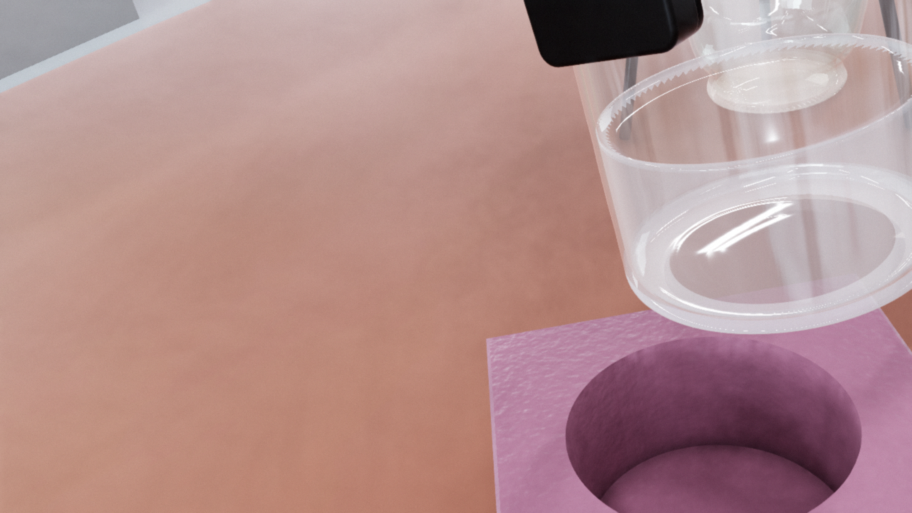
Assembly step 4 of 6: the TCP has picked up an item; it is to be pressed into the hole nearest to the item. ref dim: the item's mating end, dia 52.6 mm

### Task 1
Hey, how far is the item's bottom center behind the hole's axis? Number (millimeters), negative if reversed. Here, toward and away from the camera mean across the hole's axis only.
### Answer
8
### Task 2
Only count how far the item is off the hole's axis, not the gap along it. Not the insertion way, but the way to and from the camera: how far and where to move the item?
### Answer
8 mm closer to the camera
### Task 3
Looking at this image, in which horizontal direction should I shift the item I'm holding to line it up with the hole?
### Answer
To the left.
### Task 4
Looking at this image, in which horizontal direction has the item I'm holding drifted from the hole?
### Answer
To the right.
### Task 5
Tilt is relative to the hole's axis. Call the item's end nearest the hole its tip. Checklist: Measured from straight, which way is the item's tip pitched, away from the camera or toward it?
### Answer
The tip is pitched 3° toward the camera.
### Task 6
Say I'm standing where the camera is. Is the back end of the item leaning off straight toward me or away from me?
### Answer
Away
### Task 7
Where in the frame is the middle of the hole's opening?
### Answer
(706, 423)
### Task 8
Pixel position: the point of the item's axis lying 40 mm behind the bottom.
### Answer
(742, 32)
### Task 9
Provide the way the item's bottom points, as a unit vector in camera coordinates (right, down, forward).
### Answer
[0.29, 0.86, 0.43]
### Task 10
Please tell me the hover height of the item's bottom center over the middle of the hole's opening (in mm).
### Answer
32 mm
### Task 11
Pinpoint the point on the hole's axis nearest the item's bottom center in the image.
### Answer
(693, 283)
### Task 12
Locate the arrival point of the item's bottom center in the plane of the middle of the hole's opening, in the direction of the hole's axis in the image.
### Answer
(784, 394)
